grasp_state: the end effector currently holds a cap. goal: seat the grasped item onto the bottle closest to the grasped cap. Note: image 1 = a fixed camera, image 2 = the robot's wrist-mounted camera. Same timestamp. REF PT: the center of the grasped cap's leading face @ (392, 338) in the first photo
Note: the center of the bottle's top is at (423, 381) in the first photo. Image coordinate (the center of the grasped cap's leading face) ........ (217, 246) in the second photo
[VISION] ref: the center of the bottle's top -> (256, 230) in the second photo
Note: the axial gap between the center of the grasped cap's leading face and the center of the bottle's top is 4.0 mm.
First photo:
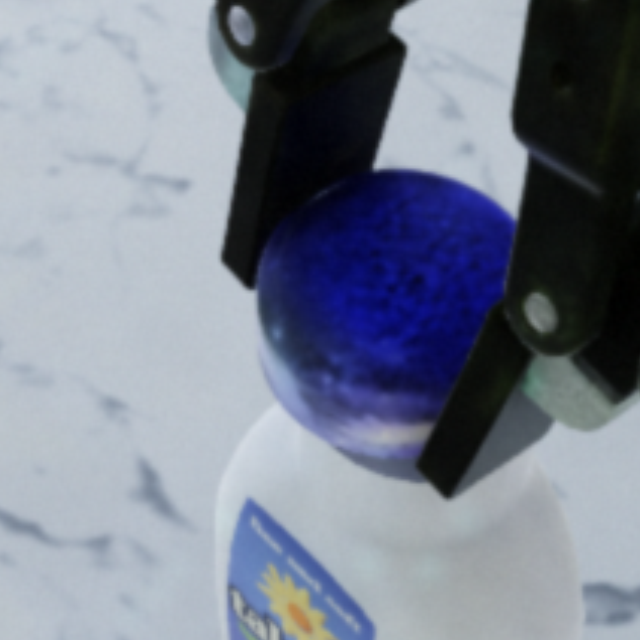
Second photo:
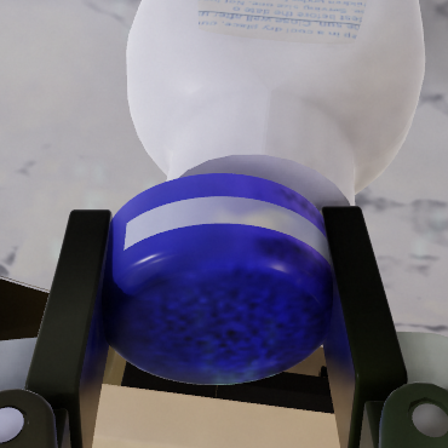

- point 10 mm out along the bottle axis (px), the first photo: (430, 337)
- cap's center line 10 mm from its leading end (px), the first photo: (398, 301)
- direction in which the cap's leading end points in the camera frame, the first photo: [0.00, 0.36, 0.93]
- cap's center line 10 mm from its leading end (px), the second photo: (217, 296)
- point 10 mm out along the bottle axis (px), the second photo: (252, 274)
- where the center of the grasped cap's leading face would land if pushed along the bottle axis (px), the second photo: (220, 229)
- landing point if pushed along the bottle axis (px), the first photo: (390, 356)
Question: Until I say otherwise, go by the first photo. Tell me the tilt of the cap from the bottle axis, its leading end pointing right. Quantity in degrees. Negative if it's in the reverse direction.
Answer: -1
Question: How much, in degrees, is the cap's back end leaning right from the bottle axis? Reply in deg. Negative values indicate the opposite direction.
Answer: 1
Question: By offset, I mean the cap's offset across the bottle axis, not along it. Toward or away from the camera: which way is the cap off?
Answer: Away from the camera
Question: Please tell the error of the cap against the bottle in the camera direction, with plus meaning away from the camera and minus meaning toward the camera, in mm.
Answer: +4 mm
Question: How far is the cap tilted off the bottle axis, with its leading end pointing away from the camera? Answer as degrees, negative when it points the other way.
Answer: 9
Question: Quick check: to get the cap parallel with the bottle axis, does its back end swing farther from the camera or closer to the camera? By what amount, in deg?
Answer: 9 degrees farther
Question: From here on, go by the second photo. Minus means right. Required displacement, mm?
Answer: -7 mm
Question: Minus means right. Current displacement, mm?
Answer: 7 mm
